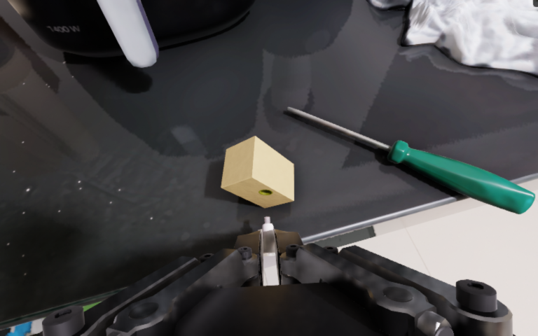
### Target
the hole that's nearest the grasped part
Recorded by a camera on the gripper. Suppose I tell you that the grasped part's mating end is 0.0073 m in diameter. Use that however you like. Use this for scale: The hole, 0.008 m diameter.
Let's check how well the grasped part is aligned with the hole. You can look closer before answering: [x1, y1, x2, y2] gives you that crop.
[230, 170, 350, 290]
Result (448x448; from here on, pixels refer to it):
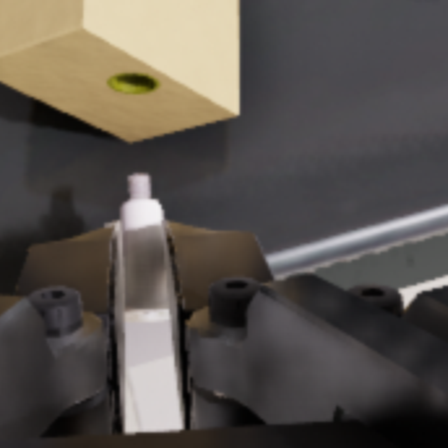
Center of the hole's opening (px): [133, 83]
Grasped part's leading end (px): [138, 175]
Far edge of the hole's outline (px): [133, 92]
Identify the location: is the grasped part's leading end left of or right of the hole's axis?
Right
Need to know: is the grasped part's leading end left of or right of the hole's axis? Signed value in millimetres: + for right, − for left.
1.6
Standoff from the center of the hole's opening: 16.3 mm
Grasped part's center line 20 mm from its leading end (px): [145, 294]
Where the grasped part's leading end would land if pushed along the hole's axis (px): [142, 89]
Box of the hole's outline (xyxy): [111, 74, 156, 92]
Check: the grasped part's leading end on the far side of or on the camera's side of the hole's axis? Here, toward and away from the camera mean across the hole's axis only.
Far side
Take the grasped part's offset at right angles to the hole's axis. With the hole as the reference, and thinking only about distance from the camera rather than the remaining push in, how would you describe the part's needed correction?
Closer to the camera
